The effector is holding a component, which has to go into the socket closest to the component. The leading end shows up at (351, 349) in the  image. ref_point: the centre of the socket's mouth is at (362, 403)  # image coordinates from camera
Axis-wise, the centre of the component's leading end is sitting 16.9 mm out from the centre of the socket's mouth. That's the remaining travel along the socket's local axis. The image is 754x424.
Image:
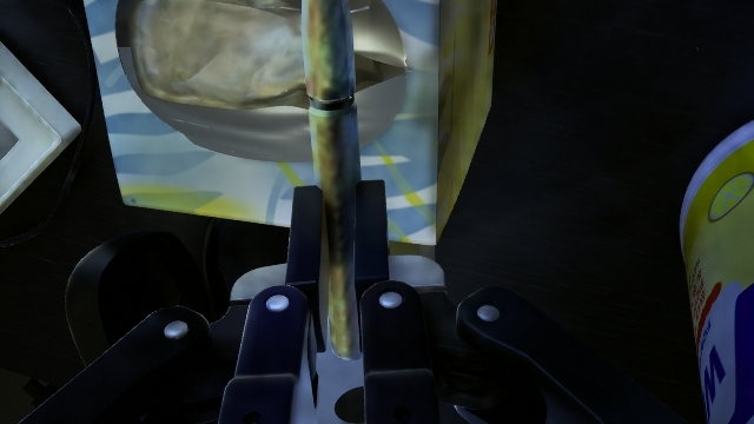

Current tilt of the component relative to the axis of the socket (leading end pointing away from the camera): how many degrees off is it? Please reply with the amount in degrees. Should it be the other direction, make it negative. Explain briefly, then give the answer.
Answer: If it were straight, the component would be seen about 56° from end-on
It's seen about 49° from end-on
Its back end leans 56 - 49 = 7° nearer to the camera, so its leading end points further from the camera
Answer: +7
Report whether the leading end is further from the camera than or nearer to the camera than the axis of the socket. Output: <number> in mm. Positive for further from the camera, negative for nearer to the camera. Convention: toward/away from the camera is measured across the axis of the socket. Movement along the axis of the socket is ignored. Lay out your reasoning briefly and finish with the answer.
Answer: Leading end at (351, 349), socket at (362, 403)
Gap along the axis ≈ 16.9 mm
Pushed straight in, it lands at (362, 397)
Its miss has a component of 6.0 px further from the camera
Scale that way ≈ 2.22 px/mm
Offset = 6.0 / 2.22 = 2.7 mm
Answer: +2.7
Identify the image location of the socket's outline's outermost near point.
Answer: (366, 422)
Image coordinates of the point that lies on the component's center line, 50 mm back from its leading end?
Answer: (339, 191)
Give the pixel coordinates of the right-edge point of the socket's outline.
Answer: (390, 397)
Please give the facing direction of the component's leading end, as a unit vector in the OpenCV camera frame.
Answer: [0.04, 0.86, 0.52]
